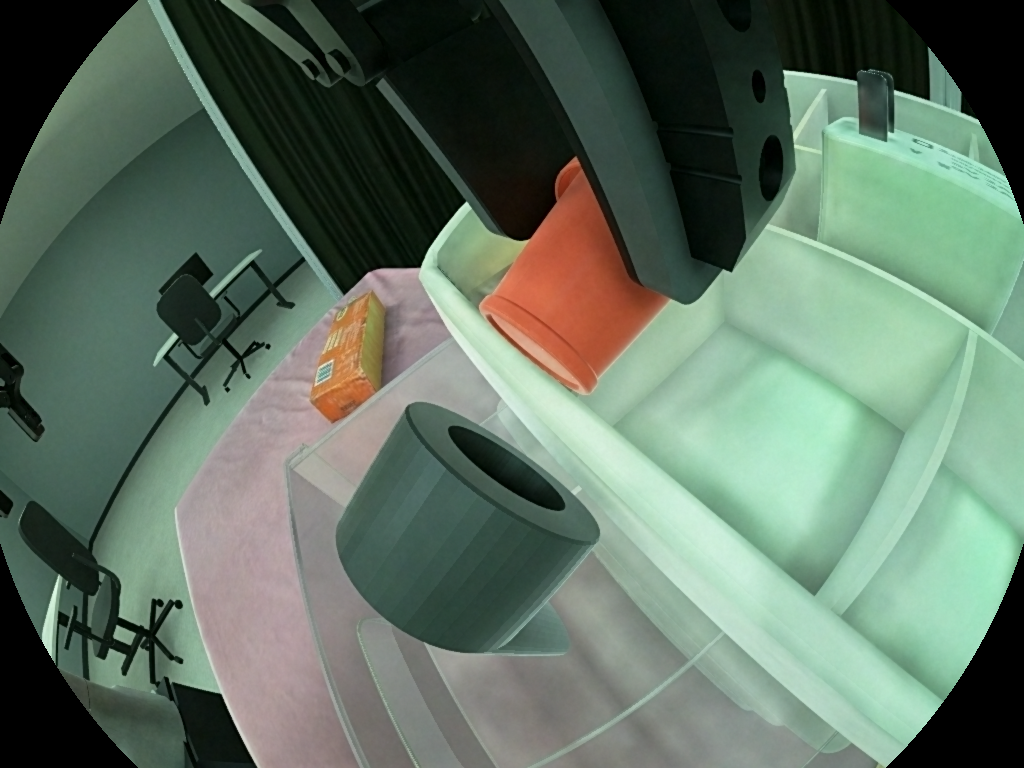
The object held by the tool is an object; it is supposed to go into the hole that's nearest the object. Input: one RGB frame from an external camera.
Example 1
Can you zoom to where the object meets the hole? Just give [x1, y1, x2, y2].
[140, 188, 720, 768]
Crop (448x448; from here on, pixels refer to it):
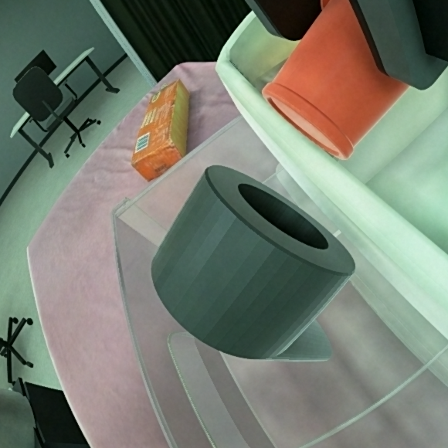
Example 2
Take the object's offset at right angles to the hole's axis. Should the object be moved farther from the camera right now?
Yes
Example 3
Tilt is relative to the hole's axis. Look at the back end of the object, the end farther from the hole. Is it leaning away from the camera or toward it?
Away
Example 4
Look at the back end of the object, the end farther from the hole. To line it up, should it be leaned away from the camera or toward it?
Toward it
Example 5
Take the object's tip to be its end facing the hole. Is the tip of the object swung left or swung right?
It's swung left.
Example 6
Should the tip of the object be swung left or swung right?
It should be swung right.
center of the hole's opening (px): [284, 215]
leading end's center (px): [302, 127]
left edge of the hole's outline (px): [239, 183]
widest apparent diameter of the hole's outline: 109 px
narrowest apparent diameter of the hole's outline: 25 px
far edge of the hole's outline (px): [288, 205]
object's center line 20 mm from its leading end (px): [362, 53]
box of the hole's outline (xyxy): [237, 183, 328, 249]
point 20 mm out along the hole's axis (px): [330, 148]
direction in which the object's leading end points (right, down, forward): [-0.63, 0.78, -0.03]
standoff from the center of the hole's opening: 20 mm
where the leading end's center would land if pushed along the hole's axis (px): [246, 209]
